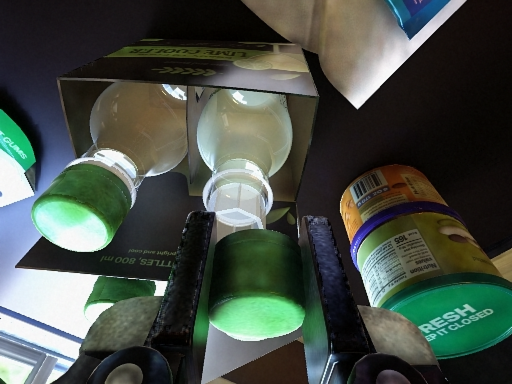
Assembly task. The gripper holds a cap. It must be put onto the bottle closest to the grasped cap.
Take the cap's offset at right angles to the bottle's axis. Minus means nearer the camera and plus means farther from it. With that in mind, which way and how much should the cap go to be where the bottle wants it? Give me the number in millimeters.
+4.2 mm
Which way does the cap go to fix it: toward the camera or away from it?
Away from the camera, 4.2 mm.
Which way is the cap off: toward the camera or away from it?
Toward the camera, 4.2 mm.
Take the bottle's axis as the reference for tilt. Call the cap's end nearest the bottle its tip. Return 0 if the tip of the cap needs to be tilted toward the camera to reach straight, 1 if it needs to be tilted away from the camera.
1
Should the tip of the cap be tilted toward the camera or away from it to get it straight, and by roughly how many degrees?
Away from the camera, 6°
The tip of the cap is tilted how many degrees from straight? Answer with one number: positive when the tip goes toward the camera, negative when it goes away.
+6°
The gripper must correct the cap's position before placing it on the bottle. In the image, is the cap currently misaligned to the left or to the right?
To the right
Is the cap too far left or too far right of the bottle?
right
